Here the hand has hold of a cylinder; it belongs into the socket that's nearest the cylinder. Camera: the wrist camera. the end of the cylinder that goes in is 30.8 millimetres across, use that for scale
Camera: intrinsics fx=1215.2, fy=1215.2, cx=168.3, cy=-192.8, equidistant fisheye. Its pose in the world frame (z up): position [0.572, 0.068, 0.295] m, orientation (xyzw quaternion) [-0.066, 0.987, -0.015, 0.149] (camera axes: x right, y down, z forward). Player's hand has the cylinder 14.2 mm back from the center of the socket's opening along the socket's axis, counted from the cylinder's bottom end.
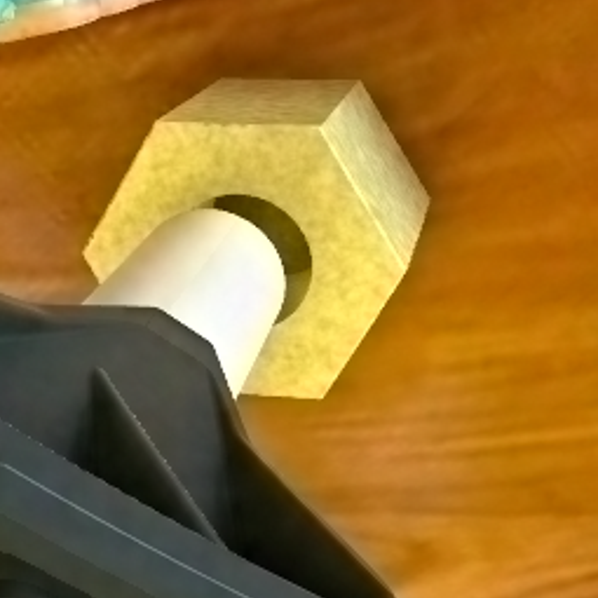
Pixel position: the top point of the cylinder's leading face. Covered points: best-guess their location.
[211, 207]

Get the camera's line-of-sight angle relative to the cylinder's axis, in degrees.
24

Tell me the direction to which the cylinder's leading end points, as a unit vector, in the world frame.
[0.03, 0.00, -1.00]

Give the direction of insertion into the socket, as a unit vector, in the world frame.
[0.00, 0.00, -1.00]

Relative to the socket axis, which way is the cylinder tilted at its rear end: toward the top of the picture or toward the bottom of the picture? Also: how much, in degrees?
0°

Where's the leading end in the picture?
[210, 279]

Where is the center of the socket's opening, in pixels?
[238, 264]

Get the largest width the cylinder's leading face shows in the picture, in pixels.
151

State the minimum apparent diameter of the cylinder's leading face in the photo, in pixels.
137

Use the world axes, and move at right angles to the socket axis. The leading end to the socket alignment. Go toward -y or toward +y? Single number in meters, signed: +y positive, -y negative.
0.0010

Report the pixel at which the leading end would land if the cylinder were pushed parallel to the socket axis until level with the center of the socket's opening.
[228, 257]

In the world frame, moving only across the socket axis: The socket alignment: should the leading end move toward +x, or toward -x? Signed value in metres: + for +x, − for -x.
-0.0023

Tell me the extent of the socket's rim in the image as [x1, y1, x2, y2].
[166, 194, 312, 332]

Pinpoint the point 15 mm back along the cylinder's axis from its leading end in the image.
[191, 304]

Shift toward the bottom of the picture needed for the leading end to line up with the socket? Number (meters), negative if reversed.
0.0013

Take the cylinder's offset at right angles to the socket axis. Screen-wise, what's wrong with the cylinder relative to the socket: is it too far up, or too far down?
It's too far up on the screen.
